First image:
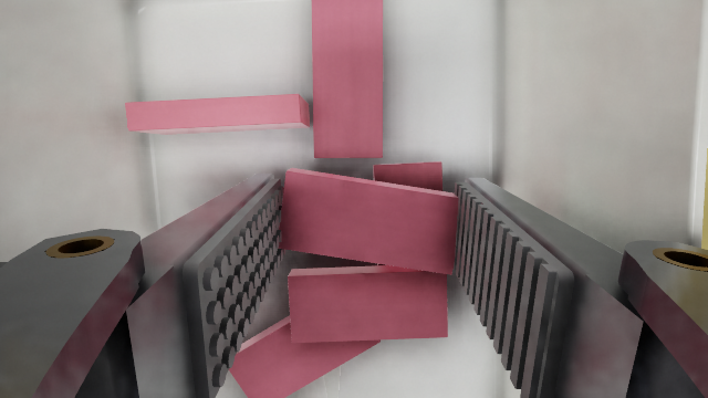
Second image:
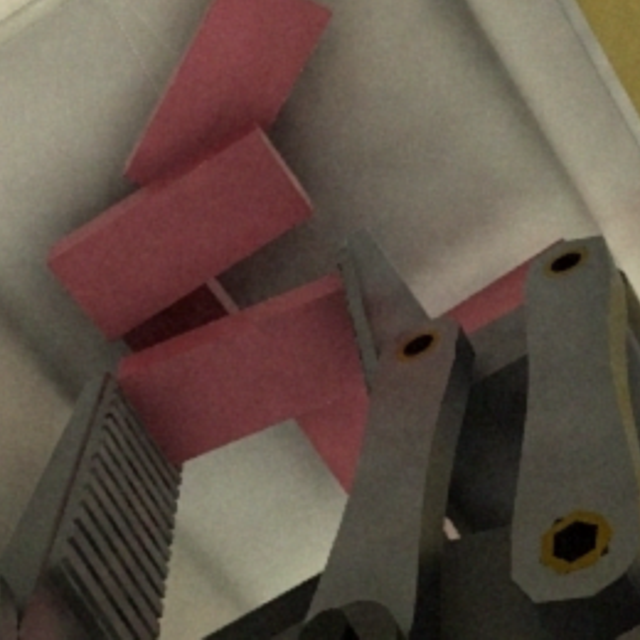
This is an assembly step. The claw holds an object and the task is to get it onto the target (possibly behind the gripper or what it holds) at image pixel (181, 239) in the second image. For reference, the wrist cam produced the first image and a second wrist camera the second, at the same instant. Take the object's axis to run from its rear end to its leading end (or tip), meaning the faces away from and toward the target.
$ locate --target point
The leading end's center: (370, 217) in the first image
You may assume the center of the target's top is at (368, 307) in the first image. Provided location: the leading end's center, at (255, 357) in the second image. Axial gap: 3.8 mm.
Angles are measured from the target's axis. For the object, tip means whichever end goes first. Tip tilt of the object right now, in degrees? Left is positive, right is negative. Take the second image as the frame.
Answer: -2°
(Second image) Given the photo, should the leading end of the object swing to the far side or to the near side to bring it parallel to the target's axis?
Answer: Near side
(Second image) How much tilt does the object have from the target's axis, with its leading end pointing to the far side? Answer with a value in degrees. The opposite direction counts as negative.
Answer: 4
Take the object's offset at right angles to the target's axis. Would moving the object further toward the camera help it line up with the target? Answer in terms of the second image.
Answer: Yes
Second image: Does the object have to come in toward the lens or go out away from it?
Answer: in
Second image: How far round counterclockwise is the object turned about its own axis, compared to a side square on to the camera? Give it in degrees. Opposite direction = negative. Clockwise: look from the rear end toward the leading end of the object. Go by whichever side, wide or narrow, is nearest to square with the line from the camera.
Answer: 19
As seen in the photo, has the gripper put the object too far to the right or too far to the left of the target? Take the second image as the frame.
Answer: It has put it too far to the right.
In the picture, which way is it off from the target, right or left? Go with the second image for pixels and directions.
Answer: right
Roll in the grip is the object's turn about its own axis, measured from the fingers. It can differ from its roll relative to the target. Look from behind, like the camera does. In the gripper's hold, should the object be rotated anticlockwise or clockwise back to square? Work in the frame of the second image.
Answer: It should be rotated anticlockwise by 8 degrees.
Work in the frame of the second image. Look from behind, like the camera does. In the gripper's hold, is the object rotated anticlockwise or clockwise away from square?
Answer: It's rotated clockwise by 8 degrees.
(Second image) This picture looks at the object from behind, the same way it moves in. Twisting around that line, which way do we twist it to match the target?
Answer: Counterclockwise.
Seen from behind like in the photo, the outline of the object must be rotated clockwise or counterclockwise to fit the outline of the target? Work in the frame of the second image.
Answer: counterclockwise
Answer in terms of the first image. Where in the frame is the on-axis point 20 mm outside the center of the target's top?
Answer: (370, 339)
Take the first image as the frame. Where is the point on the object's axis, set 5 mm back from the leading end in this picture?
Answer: (370, 221)
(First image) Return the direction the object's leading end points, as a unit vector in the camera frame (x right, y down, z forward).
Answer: [0.01, -0.19, 0.98]
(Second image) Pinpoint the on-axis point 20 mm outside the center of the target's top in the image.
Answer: (180, 294)
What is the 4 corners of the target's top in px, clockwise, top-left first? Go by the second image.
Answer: (43, 264), (256, 128), (316, 214), (109, 345)
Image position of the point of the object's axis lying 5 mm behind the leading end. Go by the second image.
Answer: (256, 371)
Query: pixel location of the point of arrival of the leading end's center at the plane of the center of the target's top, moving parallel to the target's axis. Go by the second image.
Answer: (254, 346)
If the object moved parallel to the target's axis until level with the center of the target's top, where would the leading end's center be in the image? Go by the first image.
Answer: (369, 215)
